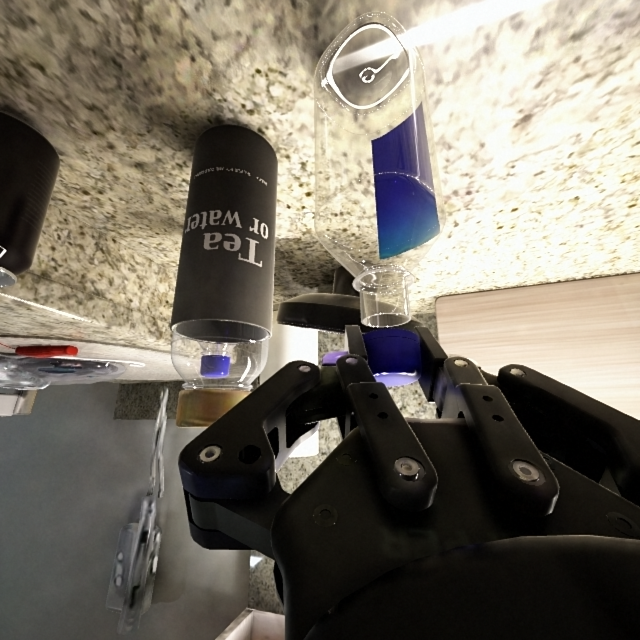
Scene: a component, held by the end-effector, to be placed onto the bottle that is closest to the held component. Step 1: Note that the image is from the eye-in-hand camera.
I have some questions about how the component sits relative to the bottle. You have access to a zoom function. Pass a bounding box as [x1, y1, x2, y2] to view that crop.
[340, 280, 460, 400]
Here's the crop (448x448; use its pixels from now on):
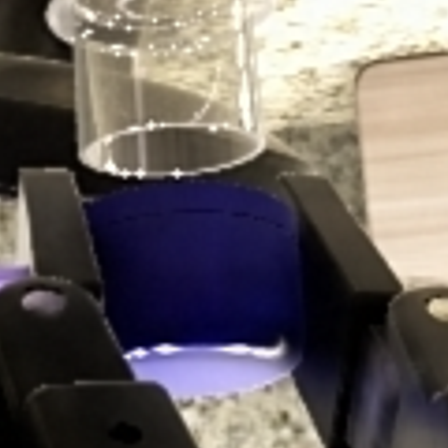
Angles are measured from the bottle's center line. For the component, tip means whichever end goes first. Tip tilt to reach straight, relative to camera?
9° toward the camera.
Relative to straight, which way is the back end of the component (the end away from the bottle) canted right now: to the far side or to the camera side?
Camera side
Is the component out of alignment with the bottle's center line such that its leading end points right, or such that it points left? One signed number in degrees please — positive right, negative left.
0
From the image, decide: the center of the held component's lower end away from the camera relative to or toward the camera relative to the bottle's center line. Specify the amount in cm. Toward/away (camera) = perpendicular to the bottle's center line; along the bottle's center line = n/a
0.17 cm toward
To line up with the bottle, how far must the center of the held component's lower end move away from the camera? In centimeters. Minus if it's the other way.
0.17
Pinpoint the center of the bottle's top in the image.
(171, 150)
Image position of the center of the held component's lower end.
(178, 227)
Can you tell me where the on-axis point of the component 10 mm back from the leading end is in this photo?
(183, 298)
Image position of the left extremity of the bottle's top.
(77, 157)
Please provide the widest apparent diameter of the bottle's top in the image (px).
189
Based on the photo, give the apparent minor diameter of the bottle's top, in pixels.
54
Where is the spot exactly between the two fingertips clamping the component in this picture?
(163, 238)
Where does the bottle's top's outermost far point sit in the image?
(173, 175)
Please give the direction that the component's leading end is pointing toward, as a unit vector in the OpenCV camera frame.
[0.02, -0.90, 0.44]
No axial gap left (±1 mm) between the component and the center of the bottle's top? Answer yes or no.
No
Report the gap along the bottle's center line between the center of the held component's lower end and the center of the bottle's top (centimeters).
1.11
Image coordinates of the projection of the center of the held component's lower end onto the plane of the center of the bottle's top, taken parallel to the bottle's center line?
(172, 147)
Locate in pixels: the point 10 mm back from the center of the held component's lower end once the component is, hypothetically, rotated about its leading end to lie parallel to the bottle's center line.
(184, 301)
